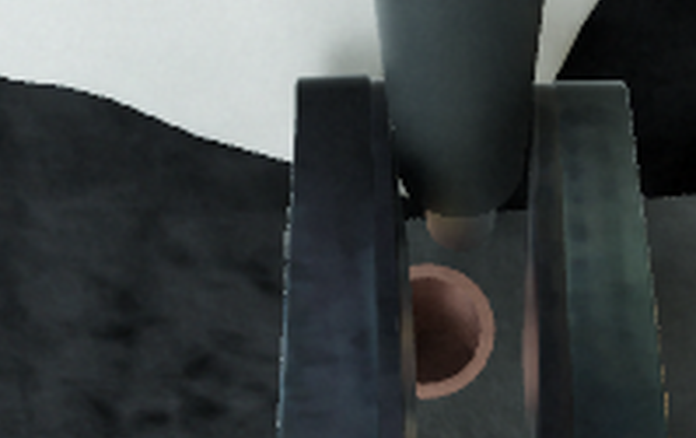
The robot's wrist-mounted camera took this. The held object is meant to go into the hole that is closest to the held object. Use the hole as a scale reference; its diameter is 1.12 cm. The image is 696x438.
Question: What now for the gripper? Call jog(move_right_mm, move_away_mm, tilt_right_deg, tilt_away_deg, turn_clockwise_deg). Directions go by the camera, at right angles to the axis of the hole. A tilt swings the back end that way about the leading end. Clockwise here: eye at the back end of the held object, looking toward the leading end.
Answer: jog(-4.0, -4.8, 0, -1, 0)
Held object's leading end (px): (460, 219)
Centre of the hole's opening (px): (426, 329)
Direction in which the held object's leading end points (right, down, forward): [-0.03, 0.38, 0.92]
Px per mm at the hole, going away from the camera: 9.6
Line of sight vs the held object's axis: 21°
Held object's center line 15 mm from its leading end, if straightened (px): (459, 150)
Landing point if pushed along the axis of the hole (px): (461, 282)
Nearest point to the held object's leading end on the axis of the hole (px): (418, 274)
